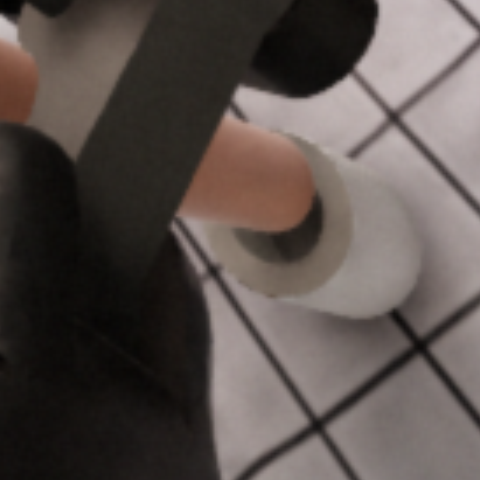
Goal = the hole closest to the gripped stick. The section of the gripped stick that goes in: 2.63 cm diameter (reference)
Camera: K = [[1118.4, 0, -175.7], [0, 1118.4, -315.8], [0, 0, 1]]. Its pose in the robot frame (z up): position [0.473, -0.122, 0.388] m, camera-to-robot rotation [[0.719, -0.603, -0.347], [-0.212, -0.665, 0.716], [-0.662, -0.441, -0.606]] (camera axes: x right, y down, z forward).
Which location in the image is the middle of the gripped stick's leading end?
(268, 181)
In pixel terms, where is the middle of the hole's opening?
(273, 210)
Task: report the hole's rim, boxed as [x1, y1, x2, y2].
[226, 158, 323, 264]
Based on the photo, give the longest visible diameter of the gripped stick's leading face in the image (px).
103 px
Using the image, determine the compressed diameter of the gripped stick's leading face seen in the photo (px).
89 px
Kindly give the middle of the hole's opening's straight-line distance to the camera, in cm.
36.6 cm
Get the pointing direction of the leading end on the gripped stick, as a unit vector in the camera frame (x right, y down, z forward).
[0.62, 0.40, 0.68]
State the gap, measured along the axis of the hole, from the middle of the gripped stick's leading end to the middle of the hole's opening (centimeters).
0.3 cm
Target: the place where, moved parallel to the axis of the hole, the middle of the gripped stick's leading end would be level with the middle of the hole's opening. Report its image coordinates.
(272, 182)
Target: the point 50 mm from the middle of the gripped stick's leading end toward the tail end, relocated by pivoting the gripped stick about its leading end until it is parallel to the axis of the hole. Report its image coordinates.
(184, 146)
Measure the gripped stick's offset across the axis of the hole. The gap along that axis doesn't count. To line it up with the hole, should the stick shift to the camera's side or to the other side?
the camera's side
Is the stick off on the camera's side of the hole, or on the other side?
the other side
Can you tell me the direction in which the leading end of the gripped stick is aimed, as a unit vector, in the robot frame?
[-0.03, 0.09, -1.00]
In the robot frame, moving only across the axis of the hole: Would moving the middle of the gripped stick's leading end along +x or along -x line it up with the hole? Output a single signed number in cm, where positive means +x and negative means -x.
-0.3
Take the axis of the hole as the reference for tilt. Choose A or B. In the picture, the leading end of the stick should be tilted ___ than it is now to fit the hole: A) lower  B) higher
A
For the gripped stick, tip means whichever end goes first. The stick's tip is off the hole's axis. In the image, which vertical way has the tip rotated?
Up
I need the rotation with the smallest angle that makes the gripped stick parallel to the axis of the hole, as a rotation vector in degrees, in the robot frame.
[-5, -2, 0]
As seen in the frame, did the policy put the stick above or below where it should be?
Above
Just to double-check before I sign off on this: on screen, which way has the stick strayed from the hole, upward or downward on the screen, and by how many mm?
Upward, 7 mm
